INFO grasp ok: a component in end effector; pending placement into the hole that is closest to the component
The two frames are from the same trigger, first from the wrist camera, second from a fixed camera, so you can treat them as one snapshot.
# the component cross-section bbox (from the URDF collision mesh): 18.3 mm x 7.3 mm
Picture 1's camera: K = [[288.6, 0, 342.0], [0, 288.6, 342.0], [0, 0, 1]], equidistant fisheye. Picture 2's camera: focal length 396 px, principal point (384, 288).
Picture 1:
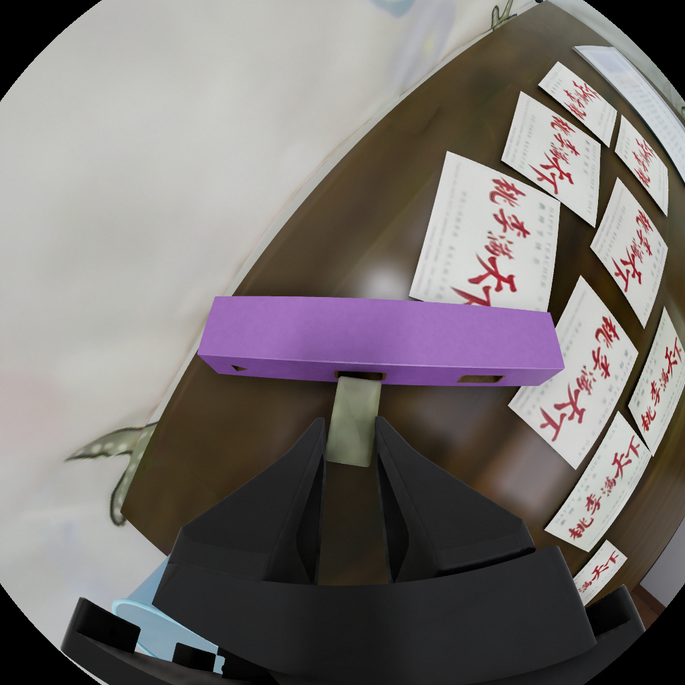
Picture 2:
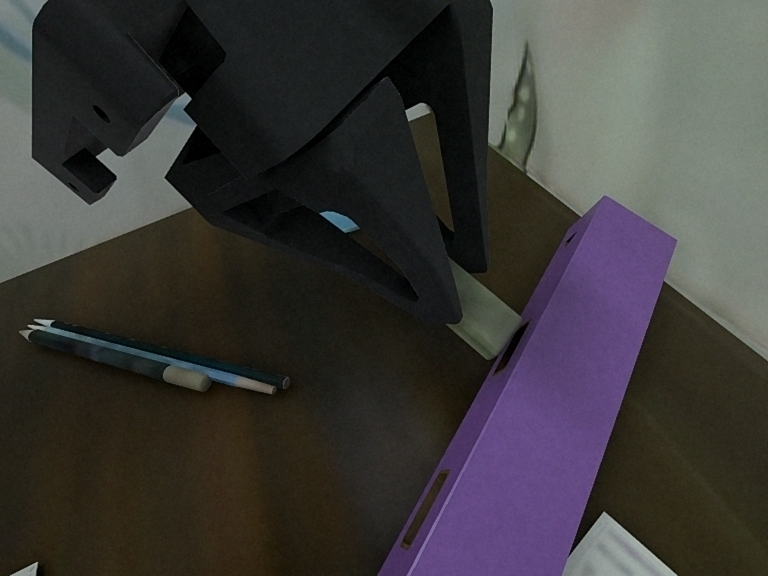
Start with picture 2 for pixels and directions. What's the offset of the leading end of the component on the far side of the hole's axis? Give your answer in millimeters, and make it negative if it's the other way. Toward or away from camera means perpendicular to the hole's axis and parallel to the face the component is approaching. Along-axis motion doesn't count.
-2.1
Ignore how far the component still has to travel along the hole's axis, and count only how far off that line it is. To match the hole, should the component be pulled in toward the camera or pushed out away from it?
Pushed out
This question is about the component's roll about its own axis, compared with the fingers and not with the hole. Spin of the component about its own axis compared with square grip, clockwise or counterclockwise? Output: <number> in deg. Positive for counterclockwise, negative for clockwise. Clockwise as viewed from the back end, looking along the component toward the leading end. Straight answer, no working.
1
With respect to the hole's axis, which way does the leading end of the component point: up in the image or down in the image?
Down
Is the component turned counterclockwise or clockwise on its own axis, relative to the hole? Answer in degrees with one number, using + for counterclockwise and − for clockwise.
0
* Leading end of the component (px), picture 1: (360, 380)
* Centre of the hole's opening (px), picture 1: (360, 375)
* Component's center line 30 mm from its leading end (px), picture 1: (349, 449)
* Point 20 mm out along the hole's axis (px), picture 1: (358, 419)
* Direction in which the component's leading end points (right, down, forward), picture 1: [0.17, -0.87, 0.46]
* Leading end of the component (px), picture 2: (506, 340)
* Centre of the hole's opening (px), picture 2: (511, 347)
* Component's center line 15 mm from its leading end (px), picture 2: (472, 310)
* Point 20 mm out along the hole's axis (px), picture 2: (462, 313)
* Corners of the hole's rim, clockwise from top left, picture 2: (517, 330), (530, 320), (505, 367), (492, 374)
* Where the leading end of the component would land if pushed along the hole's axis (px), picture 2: (514, 345)
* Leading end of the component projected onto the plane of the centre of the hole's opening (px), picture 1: (360, 373)
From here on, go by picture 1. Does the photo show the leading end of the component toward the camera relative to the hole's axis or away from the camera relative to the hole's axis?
Toward
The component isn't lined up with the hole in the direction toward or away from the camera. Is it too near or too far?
Too near
